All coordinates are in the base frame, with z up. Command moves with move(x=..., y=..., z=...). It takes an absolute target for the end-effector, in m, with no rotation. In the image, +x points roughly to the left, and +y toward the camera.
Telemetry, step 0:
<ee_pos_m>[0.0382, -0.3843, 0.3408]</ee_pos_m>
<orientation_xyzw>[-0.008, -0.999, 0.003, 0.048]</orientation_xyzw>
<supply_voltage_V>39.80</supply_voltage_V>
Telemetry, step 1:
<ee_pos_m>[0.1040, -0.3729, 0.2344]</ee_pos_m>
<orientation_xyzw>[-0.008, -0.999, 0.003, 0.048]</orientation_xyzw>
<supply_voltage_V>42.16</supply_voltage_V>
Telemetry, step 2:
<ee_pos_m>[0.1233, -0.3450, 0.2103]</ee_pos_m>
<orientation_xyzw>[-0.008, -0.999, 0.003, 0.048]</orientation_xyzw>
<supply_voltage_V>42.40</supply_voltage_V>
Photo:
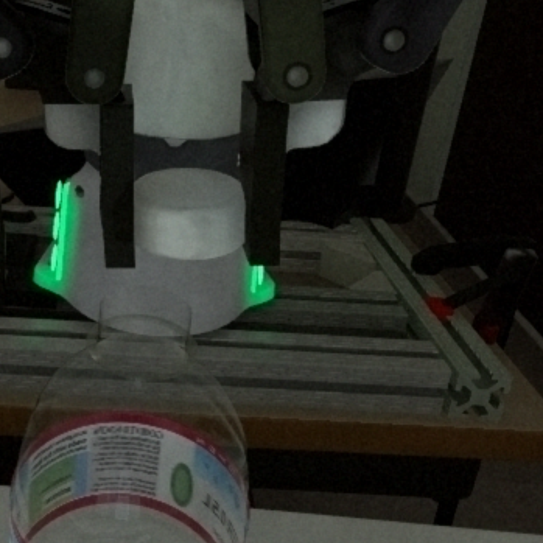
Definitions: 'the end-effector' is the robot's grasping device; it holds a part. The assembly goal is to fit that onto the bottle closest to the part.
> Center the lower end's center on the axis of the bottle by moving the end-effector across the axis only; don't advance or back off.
move(x=0.1314, y=-0.3418, z=0.2103)

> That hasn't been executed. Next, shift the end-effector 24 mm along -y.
move(x=0.1233, y=-0.3690, z=0.2103)
